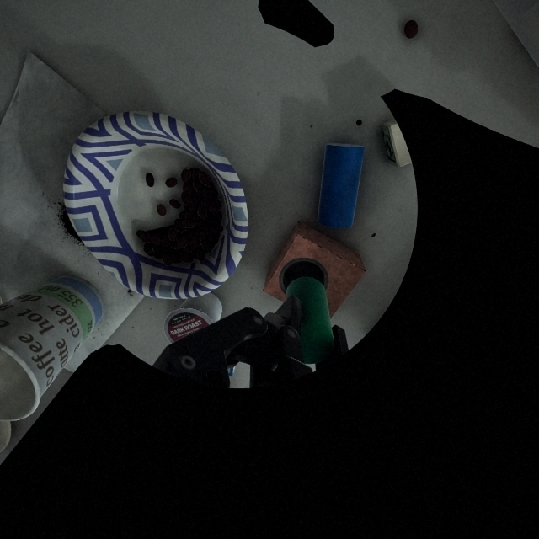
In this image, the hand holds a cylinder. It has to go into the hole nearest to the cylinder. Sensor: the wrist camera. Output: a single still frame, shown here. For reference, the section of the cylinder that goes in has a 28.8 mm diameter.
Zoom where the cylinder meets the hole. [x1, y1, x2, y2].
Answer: [220, 220, 370, 370]
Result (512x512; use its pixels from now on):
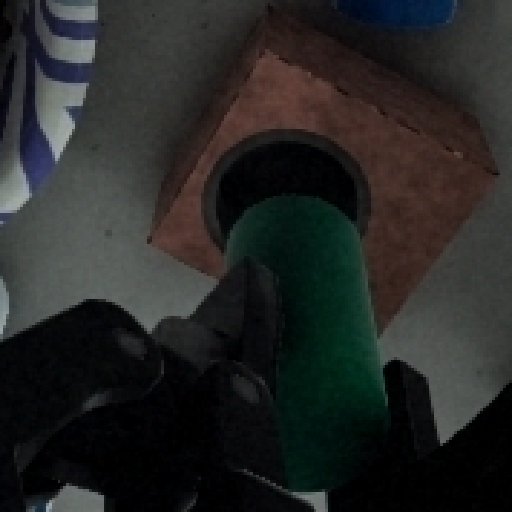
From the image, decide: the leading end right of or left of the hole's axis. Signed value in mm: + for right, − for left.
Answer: 1.8
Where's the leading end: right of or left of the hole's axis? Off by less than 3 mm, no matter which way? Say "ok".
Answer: ok
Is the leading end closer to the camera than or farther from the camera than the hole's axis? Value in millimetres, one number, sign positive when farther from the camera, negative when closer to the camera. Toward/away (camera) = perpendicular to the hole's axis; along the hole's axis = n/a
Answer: -5.3
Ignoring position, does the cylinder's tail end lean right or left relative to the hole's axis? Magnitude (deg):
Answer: right, 1°
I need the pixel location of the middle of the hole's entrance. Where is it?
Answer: [286, 206]
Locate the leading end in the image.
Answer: [293, 254]
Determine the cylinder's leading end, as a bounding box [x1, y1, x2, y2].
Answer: [226, 193, 361, 313]
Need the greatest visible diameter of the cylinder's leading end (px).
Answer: 136 px
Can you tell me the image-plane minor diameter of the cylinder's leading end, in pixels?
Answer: 119 px
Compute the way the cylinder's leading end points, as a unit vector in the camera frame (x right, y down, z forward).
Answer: [0.08, -0.40, 0.91]
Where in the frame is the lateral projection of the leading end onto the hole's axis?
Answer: [285, 276]
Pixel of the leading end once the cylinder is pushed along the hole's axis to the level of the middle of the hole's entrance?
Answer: [293, 187]
